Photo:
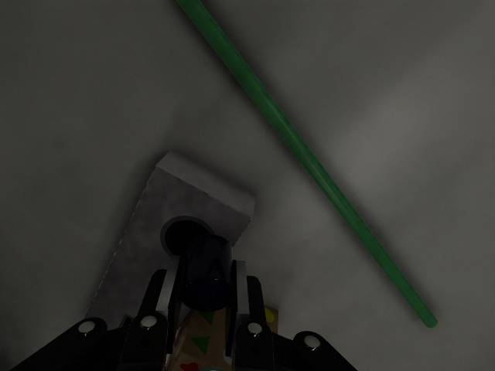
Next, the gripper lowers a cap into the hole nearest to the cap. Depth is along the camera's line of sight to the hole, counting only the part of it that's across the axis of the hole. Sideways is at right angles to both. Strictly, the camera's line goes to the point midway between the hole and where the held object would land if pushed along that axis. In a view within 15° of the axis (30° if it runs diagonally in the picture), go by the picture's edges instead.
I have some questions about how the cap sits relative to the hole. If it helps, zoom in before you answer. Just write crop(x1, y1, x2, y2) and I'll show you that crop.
crop(140, 190, 290, 340)
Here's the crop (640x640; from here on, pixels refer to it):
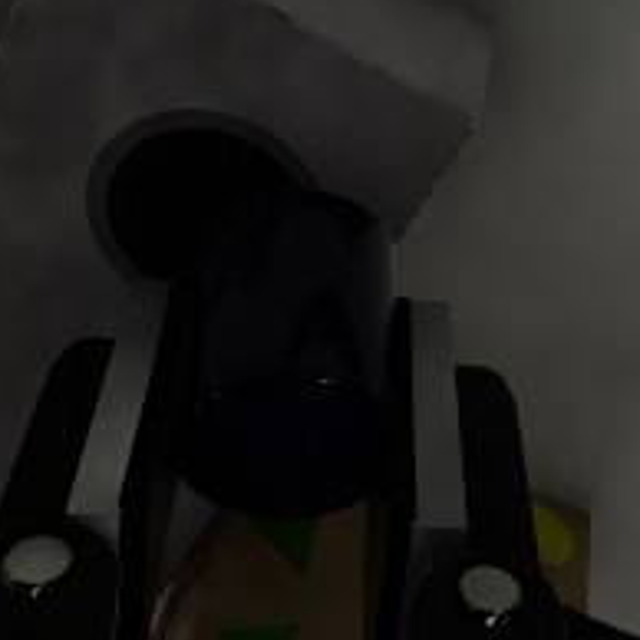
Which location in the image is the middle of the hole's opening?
[206, 217]
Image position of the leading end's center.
[297, 259]
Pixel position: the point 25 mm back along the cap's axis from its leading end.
[286, 441]
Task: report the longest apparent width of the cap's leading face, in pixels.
195 px
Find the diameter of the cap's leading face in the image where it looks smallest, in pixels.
139 px
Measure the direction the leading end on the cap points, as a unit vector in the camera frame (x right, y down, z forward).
[-0.05, -0.56, 0.83]
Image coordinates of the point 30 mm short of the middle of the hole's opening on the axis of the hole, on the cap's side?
[128, 387]
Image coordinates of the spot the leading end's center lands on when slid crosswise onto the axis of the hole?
[191, 250]
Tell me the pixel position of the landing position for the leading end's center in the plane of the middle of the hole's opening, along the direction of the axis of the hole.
[308, 226]
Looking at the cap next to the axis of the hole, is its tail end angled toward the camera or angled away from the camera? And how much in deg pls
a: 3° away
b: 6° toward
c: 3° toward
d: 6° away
d
